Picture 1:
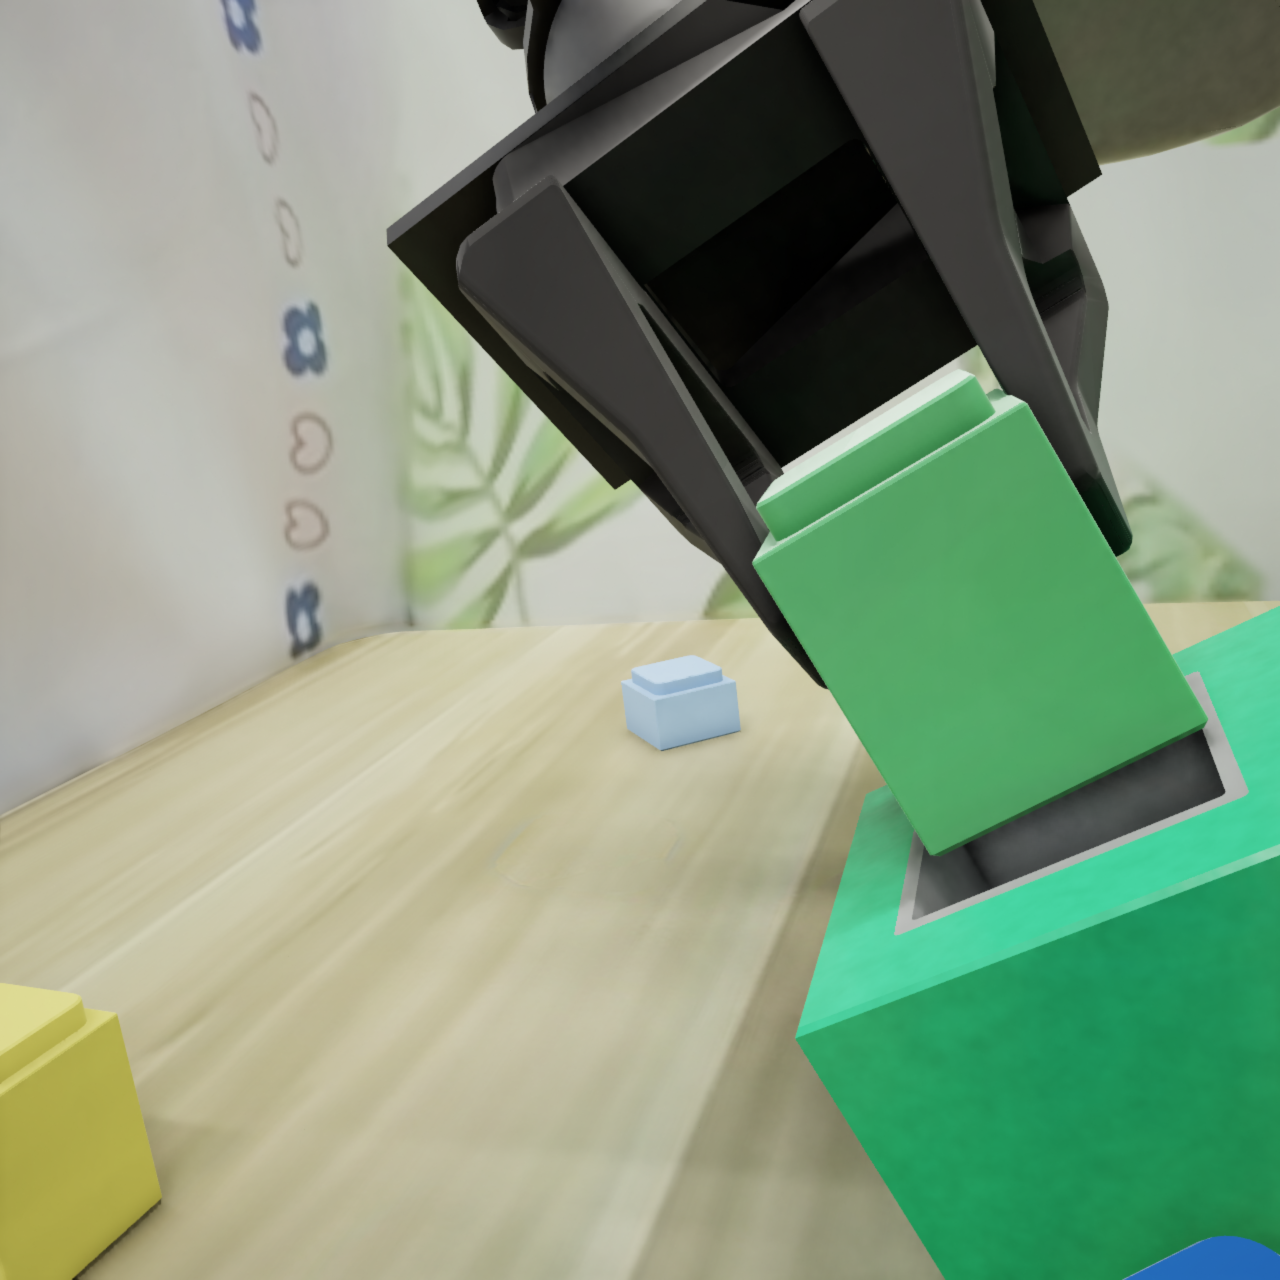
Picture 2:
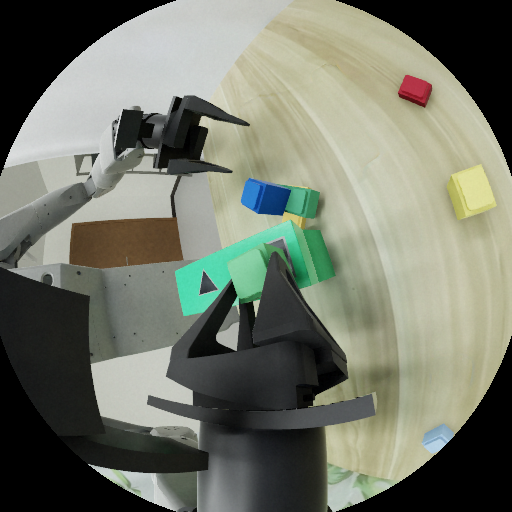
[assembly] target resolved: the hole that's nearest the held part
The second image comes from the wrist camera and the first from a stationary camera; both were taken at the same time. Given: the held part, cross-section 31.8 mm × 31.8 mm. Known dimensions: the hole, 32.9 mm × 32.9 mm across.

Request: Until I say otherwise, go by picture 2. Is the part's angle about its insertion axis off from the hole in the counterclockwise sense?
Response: Yes.
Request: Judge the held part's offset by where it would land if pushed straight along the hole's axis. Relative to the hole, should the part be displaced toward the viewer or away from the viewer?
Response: Away from the viewer
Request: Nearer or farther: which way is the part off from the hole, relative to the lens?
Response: Nearer
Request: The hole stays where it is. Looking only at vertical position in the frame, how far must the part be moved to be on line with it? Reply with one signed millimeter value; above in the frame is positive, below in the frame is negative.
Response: +9.5 mm
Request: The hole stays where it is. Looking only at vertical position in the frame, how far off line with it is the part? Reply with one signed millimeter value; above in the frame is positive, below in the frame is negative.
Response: -9.5 mm
